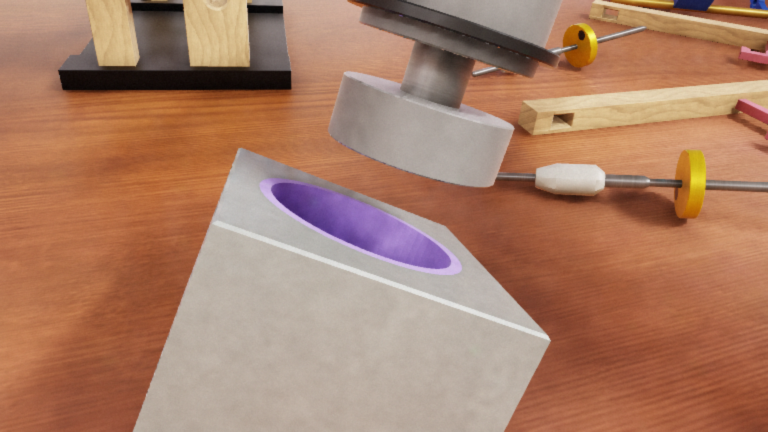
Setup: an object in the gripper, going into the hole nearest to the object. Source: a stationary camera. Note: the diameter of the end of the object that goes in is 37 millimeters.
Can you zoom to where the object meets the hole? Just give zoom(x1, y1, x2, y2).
zoom(190, 0, 600, 410)
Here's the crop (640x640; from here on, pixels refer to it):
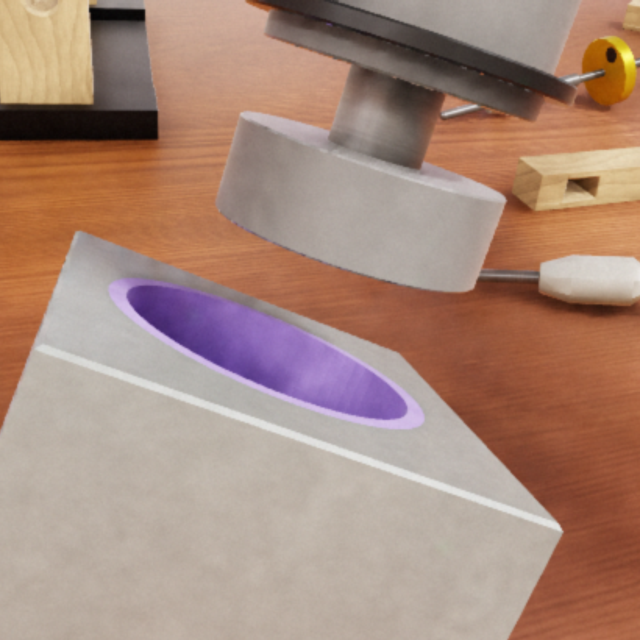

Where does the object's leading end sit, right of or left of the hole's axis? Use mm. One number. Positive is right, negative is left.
3.8

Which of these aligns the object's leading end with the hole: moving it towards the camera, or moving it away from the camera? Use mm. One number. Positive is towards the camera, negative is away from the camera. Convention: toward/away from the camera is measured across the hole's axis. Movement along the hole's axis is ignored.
-1.7

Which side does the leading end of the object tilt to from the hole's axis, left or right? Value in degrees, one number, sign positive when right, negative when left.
5

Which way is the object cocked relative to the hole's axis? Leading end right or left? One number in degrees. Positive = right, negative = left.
5

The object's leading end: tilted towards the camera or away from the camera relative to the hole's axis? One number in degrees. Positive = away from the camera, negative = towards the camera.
5

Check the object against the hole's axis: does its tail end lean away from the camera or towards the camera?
towards
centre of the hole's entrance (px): (269, 348)
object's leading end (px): (344, 242)
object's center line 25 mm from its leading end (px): (404, 61)
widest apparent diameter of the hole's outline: 303 px
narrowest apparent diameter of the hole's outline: 65 px
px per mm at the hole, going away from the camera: 1.5
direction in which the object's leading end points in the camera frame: [-0.30, 0.91, 0.28]
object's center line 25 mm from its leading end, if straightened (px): (421, 68)
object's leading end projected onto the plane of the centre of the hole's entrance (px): (293, 361)
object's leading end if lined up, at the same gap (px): (320, 231)
